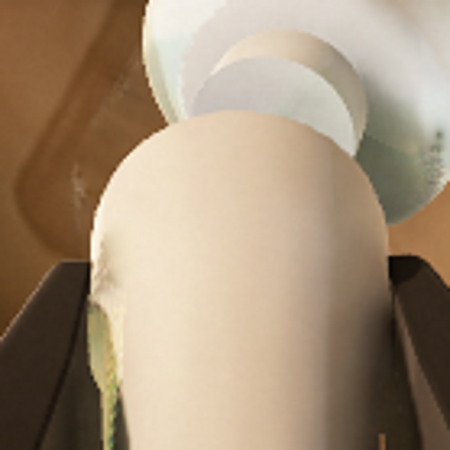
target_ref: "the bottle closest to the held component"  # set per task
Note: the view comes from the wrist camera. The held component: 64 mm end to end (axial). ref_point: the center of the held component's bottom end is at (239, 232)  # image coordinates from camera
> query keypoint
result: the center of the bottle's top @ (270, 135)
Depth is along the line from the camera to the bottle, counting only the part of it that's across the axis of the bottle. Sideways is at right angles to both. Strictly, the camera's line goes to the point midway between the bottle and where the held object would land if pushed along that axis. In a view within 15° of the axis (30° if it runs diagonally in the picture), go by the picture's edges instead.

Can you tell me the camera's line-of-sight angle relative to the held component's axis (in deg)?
35.0°
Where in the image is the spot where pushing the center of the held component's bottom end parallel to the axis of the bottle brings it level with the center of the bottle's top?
(275, 162)
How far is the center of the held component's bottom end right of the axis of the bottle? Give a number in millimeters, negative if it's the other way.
1.5
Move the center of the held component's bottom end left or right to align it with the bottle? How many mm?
left, 1.5 mm
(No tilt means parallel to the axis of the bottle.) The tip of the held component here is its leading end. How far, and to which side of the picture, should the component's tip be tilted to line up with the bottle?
15.2° to the right
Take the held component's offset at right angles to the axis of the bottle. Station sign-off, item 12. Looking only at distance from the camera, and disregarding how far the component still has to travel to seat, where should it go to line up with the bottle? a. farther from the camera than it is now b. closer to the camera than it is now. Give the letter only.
b
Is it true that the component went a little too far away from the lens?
Yes
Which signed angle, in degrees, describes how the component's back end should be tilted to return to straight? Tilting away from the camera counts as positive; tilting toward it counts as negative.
-1.8°
